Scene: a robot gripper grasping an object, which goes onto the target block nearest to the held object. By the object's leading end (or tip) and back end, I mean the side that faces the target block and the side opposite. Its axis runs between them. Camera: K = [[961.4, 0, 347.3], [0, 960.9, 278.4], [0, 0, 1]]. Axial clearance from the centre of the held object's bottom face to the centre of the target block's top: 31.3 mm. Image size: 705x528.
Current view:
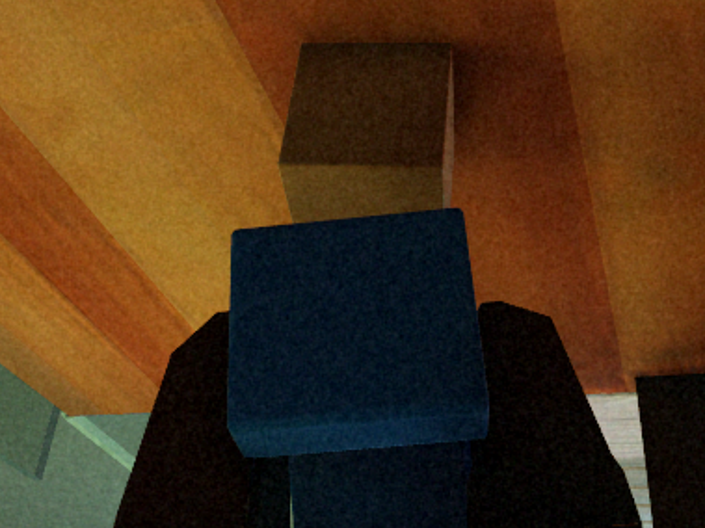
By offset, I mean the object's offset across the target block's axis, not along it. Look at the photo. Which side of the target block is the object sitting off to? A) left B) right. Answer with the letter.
B
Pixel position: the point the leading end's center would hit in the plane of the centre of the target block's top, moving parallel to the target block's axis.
(384, 168)
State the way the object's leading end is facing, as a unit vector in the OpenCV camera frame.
[-0.05, -0.85, 0.53]
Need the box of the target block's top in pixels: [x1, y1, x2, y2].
[274, 163, 448, 265]
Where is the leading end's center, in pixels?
(366, 327)
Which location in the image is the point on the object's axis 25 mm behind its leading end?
(376, 484)
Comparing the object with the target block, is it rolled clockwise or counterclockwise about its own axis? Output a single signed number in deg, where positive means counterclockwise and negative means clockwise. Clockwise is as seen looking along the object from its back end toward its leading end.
0
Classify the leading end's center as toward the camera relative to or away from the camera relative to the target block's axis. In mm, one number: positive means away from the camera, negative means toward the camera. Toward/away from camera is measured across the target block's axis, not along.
-14.5
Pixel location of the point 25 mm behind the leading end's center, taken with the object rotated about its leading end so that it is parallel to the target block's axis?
(348, 482)
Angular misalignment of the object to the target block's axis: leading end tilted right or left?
Left
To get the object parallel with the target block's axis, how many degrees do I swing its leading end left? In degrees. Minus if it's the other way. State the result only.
-9
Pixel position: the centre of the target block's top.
(366, 217)
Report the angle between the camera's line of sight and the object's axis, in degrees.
61 degrees
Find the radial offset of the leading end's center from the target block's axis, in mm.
14.7 mm
